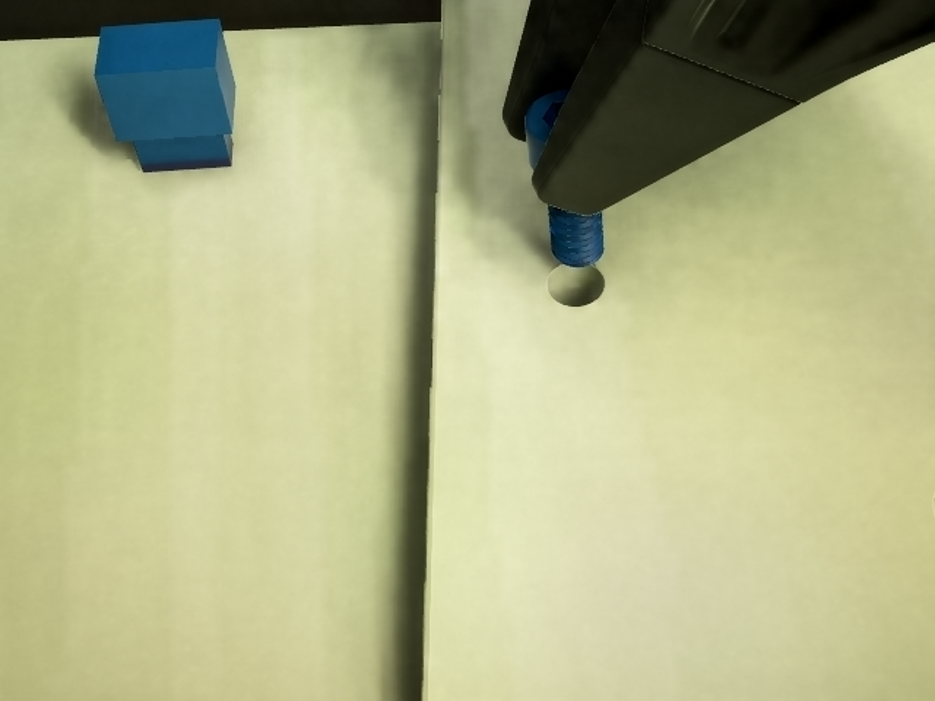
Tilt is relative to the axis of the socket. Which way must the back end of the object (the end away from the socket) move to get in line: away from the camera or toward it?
Toward it

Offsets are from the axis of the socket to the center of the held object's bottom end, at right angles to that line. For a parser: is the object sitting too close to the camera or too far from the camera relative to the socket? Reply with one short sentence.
It is too far from the camera.

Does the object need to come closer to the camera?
Yes.
